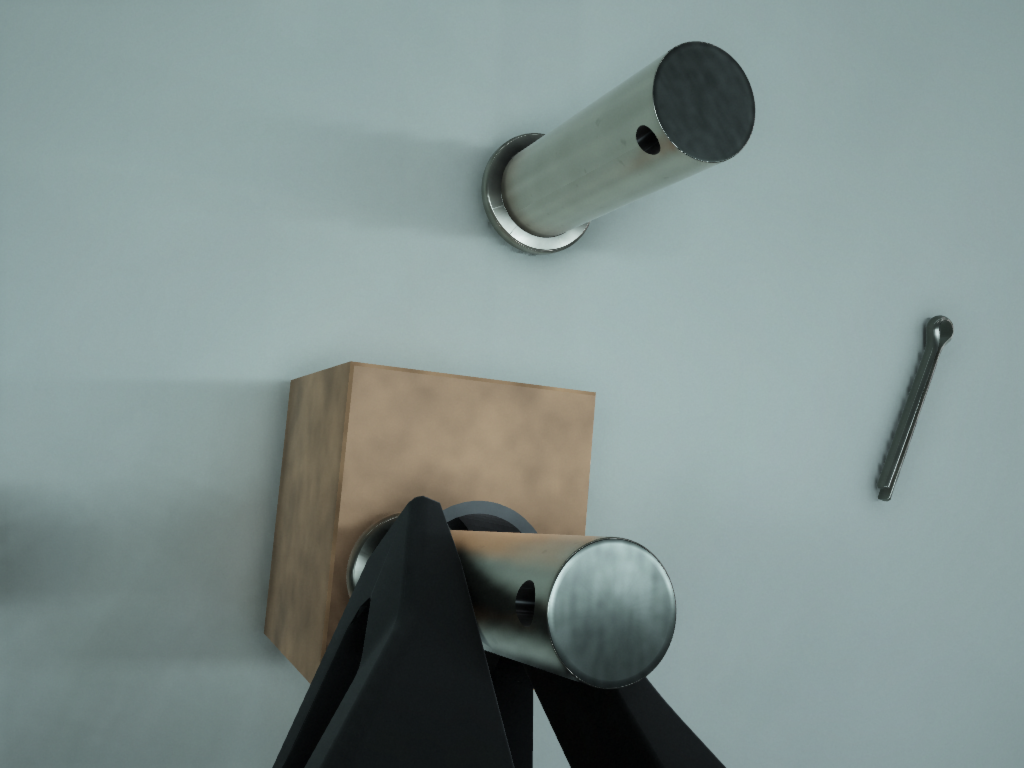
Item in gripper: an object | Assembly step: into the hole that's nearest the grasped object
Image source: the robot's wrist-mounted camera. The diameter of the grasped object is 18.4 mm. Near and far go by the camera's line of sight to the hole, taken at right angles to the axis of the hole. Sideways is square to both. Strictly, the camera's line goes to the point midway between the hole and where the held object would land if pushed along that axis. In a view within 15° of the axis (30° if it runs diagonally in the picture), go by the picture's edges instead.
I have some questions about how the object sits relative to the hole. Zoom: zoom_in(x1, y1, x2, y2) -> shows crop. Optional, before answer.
zoom_in(90, 188, 670, 768)
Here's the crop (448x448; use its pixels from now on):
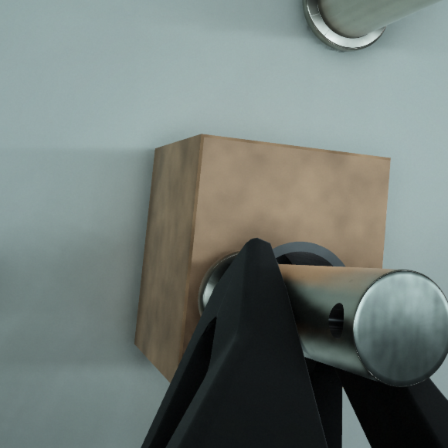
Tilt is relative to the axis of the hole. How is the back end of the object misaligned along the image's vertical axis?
Tilted up
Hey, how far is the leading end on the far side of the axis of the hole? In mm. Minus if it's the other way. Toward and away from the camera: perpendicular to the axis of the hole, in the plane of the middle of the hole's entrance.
-12
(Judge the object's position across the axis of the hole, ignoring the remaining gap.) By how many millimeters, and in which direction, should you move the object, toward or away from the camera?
12 mm away from the camera
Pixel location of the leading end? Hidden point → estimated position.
(244, 298)
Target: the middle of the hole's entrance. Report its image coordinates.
(298, 305)
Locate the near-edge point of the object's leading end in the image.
(200, 281)
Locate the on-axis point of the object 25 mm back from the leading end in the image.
(290, 306)
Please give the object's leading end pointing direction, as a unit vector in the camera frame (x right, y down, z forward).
[-0.40, 0.12, 0.91]
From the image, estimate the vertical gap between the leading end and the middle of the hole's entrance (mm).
2
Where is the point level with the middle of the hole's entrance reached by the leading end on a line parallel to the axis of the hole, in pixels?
(241, 297)
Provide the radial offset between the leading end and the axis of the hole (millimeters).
12
